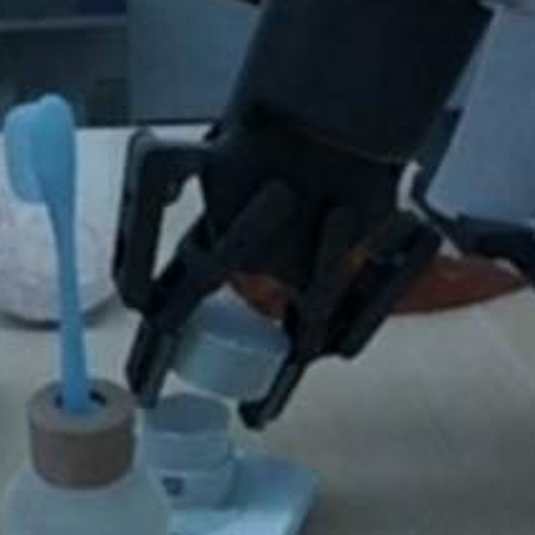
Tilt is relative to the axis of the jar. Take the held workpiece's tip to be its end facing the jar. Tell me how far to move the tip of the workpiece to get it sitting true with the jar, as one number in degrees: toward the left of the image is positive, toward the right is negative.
-18°
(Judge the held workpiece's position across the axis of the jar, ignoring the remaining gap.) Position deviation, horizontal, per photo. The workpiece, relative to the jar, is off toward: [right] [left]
Right
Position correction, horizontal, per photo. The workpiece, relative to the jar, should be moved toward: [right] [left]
Left
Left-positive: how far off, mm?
-11.9 mm
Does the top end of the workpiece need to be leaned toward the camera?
Yes
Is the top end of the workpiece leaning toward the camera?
No
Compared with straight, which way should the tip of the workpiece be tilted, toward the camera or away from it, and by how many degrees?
Away from the camera, 4°
